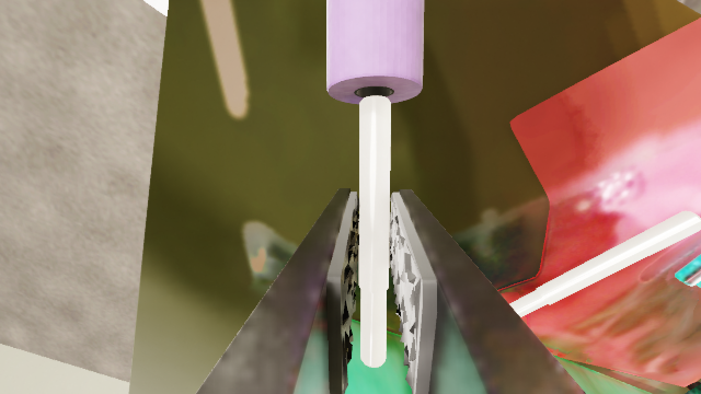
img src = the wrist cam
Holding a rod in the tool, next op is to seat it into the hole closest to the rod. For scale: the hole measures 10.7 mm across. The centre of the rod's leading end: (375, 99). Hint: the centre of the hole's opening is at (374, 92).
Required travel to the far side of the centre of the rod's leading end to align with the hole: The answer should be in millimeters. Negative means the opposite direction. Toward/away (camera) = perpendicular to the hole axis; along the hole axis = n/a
-2
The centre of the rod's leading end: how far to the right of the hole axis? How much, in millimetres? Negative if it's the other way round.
0
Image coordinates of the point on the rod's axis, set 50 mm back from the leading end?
(373, 259)
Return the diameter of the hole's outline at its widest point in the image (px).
36 px
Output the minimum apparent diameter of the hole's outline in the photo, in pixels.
11 px
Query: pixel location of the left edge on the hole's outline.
(356, 93)
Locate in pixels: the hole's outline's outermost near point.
(374, 86)
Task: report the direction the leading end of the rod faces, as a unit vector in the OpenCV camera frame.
[0.00, -1.00, -0.07]
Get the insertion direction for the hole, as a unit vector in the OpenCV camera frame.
[0.00, -1.00, -0.07]
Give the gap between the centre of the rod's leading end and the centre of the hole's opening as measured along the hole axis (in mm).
2 mm
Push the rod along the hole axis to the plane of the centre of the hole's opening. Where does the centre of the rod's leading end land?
(375, 94)
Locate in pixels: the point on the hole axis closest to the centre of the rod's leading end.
(374, 97)
